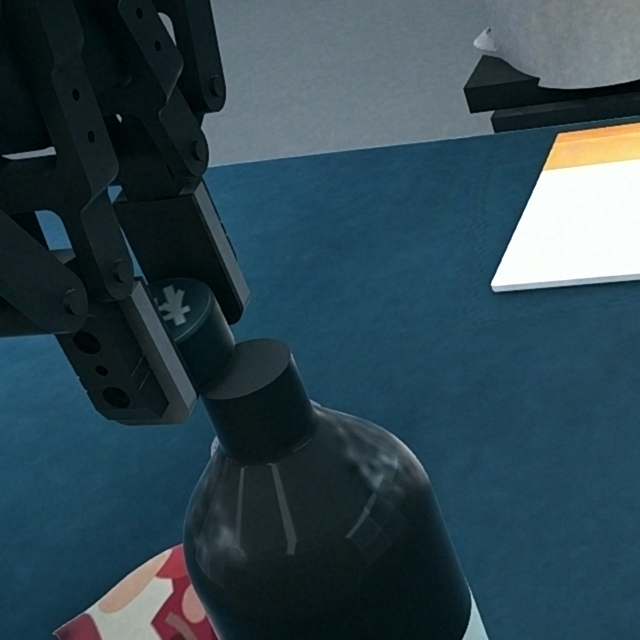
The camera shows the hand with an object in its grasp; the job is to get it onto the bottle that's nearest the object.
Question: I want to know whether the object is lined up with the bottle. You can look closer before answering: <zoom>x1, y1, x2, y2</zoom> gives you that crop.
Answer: <zoom>0, 220, 320, 540</zoom>
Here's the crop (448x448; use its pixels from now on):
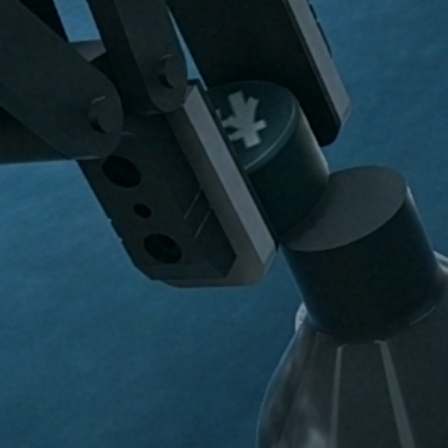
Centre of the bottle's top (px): [339, 207]
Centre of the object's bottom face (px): [247, 199]
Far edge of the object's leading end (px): [230, 156]
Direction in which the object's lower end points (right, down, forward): [0.32, 0.77, 0.56]
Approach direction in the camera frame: [0.31, 0.82, 0.49]
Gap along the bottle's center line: 3.3 mm
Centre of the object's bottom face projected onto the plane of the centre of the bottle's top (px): [254, 214]
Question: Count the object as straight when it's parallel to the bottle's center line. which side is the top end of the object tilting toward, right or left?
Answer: left
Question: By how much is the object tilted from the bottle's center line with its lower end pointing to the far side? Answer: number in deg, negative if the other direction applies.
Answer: 4.4
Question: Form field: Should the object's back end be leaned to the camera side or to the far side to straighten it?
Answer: The back end should be leaned 4.4° to the far side.
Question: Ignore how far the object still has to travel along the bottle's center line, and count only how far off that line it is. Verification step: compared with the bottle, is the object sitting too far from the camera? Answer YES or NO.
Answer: YES
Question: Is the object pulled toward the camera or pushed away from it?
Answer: pushed
